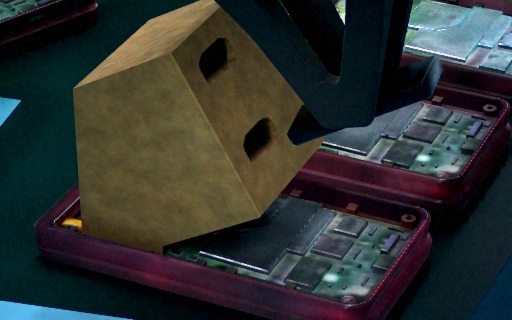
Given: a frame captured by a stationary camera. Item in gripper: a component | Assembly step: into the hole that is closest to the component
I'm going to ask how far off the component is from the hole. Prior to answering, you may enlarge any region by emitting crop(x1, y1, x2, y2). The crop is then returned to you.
crop(180, 0, 480, 300)
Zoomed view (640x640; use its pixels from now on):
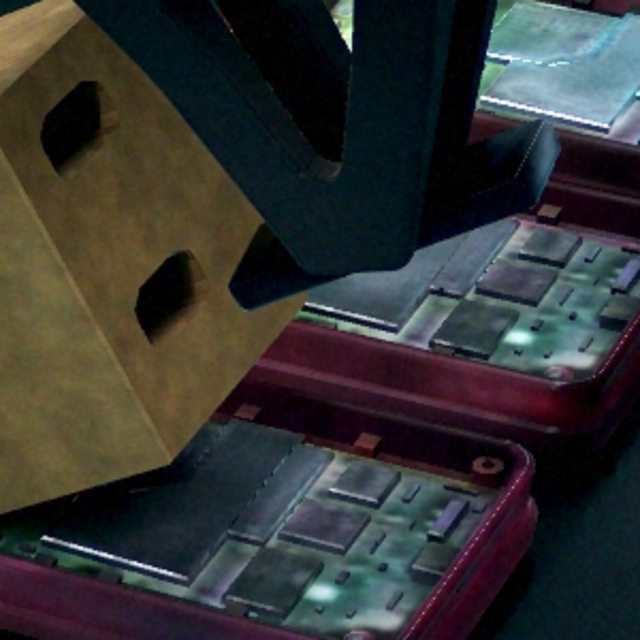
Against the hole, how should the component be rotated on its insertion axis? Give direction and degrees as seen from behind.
Clockwise 7°
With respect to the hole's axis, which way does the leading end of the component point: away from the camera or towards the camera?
towards
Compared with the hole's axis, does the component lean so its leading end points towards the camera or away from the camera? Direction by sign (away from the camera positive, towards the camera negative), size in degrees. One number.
-3
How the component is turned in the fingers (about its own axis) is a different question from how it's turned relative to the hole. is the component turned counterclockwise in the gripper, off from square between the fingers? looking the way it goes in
yes
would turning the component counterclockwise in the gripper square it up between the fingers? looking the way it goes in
no
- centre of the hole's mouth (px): (171, 297)
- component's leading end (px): (248, 269)
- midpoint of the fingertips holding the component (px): (382, 241)
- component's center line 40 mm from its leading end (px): (503, 174)
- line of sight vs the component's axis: 60°
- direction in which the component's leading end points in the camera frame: [-0.80, 0.29, 0.52]
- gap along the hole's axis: 13 mm
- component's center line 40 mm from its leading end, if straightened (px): (498, 188)
